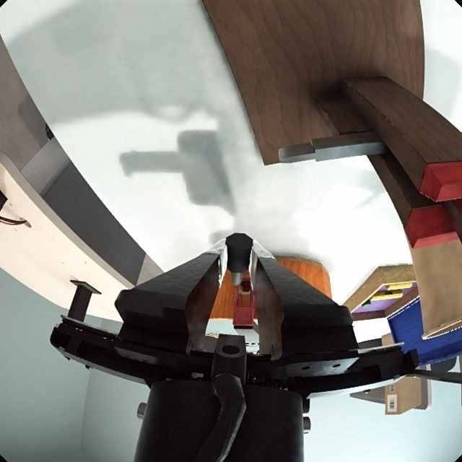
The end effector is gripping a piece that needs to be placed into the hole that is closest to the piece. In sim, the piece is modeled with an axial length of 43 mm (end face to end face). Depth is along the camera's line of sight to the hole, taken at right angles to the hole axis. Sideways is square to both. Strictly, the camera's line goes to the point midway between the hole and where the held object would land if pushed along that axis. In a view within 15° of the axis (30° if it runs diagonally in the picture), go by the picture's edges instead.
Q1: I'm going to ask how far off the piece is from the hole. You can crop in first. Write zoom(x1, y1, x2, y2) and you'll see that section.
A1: zoom(180, 240, 280, 340)
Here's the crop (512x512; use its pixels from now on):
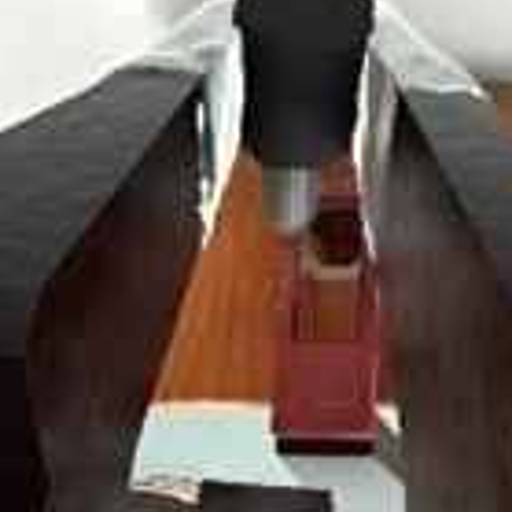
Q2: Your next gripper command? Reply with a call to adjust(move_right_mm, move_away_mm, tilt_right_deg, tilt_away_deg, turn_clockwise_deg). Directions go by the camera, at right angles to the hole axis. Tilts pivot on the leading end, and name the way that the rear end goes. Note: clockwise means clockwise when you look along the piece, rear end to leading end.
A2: adjust(2.2, 0.6, -19, -3, 0)
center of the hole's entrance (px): [330, 269]
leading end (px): [287, 221]
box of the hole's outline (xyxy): [294, 200, 364, 340]
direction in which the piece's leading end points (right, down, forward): [-0.03, 0.76, 0.64]
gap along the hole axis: 23 mm
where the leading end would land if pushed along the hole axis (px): [320, 278]
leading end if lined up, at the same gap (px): [298, 211]
